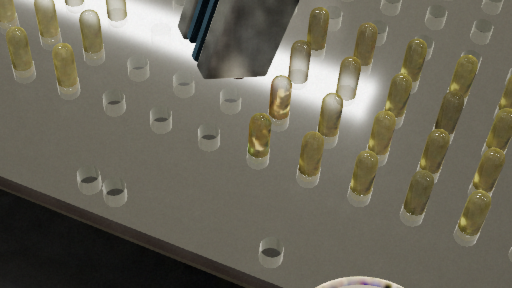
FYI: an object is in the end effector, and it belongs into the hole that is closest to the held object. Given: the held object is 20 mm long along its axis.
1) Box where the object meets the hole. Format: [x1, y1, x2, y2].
[180, 50, 280, 150]
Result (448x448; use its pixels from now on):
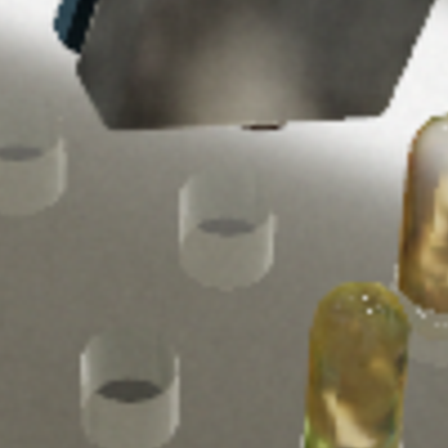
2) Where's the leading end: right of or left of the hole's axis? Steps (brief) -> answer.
Leading end at (253, 118), hole at (227, 200)
Gap along the axis ≈ 8.0 mm
Pushed straight in, it lands at (250, 199)
Its miss has a component of 22.9 px right
Scale that way ≈ 15.11 px/mm
Offset = 22.9 / 15.11 = 1.5 mm
Final answer: right
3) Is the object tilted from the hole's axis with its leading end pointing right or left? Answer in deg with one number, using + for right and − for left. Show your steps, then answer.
Leading end at (253, 118)
10 mm back along its center line: (280, 6)
If it were straight, that would be at (258, 11)
The difference has a component of 21.6 px right
At about 15.93 px/mm, that's 21.6 / 15.93 = 1.4 mm
Its upper end leans asin(1.4 / 10) = 8° that way, so its leading end points left
Final answer: -8
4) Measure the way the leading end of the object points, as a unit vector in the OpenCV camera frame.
[-0.18, 0.65, 0.74]
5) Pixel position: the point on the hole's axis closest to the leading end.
(230, 119)
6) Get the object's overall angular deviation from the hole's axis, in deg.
9
